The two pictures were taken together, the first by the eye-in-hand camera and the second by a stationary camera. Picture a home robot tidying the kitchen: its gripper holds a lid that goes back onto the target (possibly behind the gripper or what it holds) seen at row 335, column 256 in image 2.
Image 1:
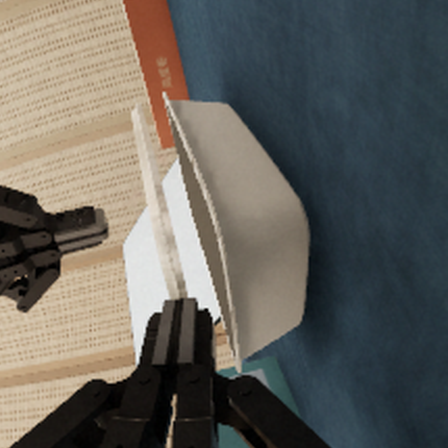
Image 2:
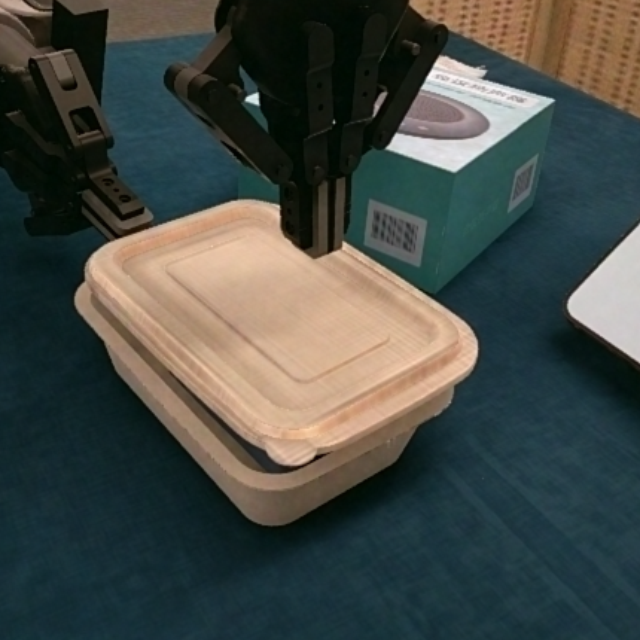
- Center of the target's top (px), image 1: [198, 217]
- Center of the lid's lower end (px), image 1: [170, 225]
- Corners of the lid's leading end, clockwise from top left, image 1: [137, 91], [175, 237], [209, 396], [168, 220]
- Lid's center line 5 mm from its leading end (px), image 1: [163, 226]
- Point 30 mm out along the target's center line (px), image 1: [153, 229]
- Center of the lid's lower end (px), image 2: [272, 306]
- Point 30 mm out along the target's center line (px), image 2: [259, 284]
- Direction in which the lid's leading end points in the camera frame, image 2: [-0.05, 0.88, 0.48]
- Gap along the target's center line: 18.8 mm
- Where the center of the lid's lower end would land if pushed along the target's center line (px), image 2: [270, 337]
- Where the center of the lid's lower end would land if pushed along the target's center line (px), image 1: [198, 218]

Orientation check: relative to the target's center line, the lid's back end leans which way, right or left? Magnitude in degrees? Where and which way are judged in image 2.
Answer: 1° left

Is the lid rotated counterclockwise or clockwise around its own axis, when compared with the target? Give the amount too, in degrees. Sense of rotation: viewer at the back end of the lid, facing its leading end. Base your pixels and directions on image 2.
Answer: 1° counterclockwise

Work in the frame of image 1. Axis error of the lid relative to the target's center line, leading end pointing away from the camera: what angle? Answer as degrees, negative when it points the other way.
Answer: 1
